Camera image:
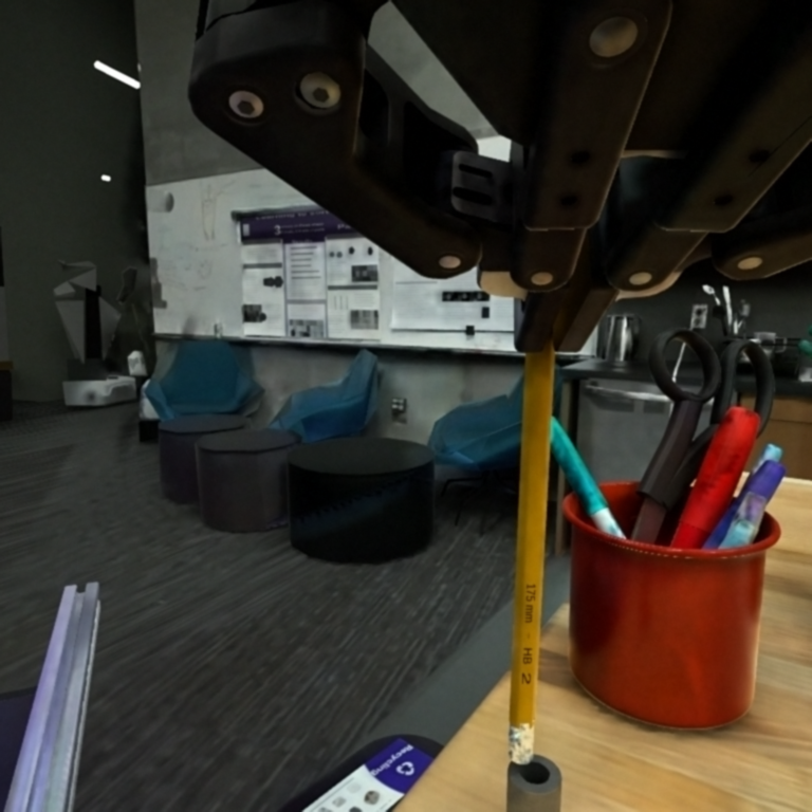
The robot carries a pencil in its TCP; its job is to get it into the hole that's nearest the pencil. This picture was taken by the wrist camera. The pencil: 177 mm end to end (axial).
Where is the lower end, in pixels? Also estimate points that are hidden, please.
[520, 755]
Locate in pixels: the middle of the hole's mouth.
[534, 772]
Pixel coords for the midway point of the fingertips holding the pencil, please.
[542, 321]
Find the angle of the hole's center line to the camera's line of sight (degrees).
50°
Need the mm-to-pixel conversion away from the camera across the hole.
2.4
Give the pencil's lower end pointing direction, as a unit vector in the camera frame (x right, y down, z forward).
[0.00, 0.98, 0.20]
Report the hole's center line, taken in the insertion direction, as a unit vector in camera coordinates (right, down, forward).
[0.01, 0.98, 0.18]
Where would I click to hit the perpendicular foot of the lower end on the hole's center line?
[534, 761]
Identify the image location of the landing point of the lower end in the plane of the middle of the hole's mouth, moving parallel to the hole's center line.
[520, 766]
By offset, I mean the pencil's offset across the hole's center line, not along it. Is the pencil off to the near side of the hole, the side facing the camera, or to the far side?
far
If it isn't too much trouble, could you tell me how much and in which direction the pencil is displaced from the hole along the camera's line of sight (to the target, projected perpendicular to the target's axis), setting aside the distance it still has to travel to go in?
1.6 mm away from the camera
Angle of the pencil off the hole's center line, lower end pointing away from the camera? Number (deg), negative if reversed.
1
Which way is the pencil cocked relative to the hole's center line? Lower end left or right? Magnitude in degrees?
left, 1°
